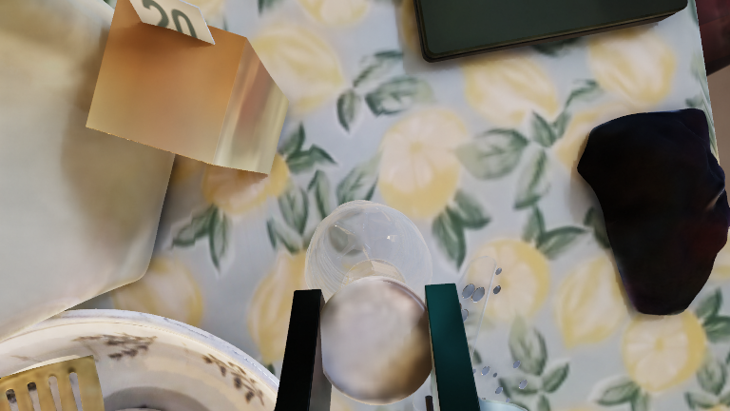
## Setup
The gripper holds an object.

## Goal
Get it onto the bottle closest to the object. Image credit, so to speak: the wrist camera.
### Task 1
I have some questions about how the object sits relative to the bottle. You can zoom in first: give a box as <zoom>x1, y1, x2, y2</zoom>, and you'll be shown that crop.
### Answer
<zoom>260, 241, 430, 411</zoom>
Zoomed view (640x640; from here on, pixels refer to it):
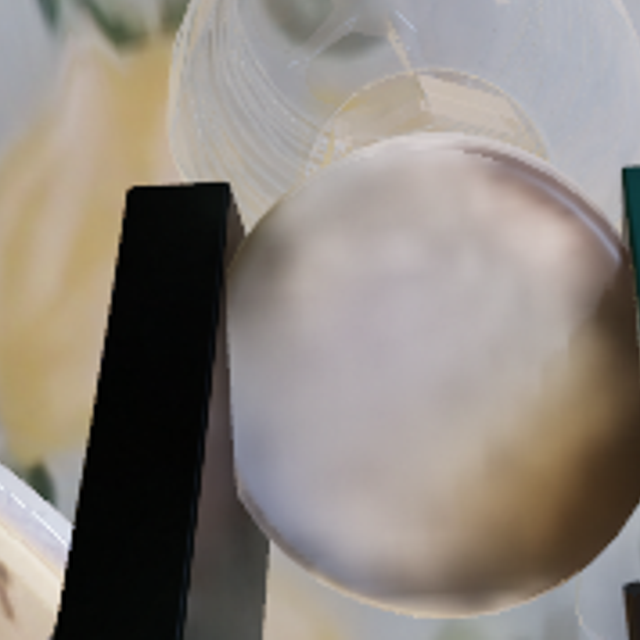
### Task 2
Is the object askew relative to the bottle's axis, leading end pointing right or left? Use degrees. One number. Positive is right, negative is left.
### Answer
+5
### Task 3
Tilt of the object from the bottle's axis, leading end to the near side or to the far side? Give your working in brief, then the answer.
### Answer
If it were straight, the object would be seen about 21° from end-on
It's seen about 11° from end-on
Its tail end leans 21 - 11 = 10° to the near side, so its leading end points to the far side
Final answer: Far side
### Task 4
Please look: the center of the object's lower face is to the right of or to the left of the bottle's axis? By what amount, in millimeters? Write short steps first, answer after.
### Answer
Leading end at [446, 336], bottle at [438, 222]
Gap along the axis ≈ 29.2 mm
Pushed straight on, it lands at [420, 217]
Its miss has a component of 16.7 px left
Scale that way ≈ 11.2 px/mm
Offset = 16.7 / 11.2 = 1.5 mm
Final answer: 1.5 mm left
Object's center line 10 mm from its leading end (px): [437, 367]
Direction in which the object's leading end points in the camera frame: [0.09, 0.12, 0.99]
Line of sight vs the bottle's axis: 17 degrees
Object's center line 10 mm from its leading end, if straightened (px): [458, 394]
